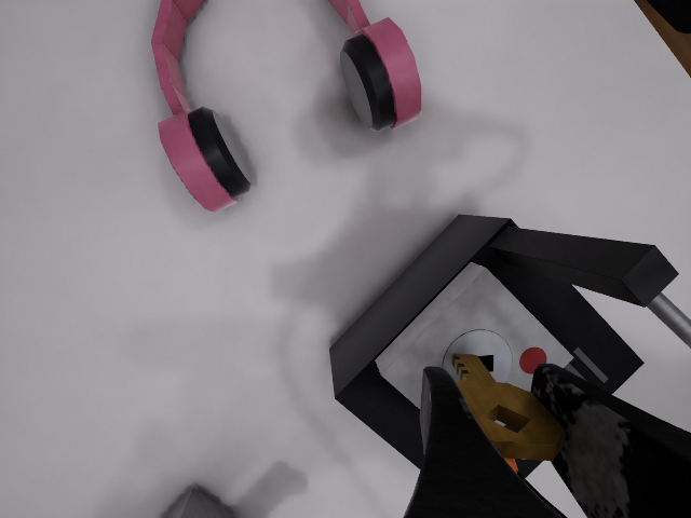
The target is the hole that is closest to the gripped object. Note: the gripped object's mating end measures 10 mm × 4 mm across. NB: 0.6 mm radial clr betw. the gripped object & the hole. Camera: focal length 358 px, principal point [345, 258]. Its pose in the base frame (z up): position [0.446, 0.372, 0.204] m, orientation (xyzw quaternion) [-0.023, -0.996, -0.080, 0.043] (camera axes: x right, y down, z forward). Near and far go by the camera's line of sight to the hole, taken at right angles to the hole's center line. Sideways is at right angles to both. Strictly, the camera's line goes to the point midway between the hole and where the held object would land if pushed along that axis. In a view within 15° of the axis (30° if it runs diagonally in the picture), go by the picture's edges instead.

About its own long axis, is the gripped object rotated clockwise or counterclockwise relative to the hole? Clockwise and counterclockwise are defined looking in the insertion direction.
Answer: clockwise
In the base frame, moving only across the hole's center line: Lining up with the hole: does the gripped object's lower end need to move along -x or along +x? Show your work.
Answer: Move right ≈ 2.1 mm, along [-0.74, -0.67, 0.00]
Move to the far side ≈ 8.8 mm, along [-0.67, 0.74, 0.00]
x: 2.1 × -0.74 + 8.8 × -0.67 = -7.5 mm
Answer: -x
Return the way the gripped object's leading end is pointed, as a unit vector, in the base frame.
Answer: [-0.13, -0.02, -0.99]
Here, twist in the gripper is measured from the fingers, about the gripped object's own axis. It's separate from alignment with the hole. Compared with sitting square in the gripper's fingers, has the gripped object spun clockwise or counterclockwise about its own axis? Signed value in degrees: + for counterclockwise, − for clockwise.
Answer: -2
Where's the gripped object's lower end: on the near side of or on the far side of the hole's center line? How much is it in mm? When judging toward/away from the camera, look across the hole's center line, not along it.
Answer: near side, 8.8 mm
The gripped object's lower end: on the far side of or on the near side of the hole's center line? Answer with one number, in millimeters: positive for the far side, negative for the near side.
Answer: -8.8
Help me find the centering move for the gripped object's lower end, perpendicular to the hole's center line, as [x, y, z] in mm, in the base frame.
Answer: [-7.5, 5.1, 0.0]
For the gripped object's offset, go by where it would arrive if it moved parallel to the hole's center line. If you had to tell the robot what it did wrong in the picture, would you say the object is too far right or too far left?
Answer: I'd say it's too far left.
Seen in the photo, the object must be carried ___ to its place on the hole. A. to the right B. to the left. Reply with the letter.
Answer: A
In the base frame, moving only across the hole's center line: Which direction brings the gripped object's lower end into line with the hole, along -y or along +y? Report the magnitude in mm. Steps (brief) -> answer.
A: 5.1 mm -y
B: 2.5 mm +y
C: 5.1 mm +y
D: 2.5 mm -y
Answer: Move right ≈ 2.1 mm, along [-0.74, -0.67, 0.00]
Move to the far side ≈ 8.8 mm, along [-0.67, 0.74, 0.00]
y: 2.1 × -0.67 + 8.8 × 0.74 = 5.1 mm
Answer: C
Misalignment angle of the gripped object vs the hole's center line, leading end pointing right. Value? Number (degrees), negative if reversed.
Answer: +6
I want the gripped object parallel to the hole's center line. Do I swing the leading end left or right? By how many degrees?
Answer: left, 6°
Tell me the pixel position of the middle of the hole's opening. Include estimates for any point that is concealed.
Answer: [477, 364]
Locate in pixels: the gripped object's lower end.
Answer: [461, 355]
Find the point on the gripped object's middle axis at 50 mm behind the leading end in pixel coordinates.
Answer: [515, 440]
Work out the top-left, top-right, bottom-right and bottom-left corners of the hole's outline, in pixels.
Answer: [463, 358], [492, 356], [491, 370], [463, 372]
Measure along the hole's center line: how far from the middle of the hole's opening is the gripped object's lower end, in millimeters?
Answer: 1.6 mm
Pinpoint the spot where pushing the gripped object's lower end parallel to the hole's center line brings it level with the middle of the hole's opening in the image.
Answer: [460, 354]
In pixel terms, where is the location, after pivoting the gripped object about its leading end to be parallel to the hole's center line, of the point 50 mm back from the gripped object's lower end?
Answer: [539, 435]
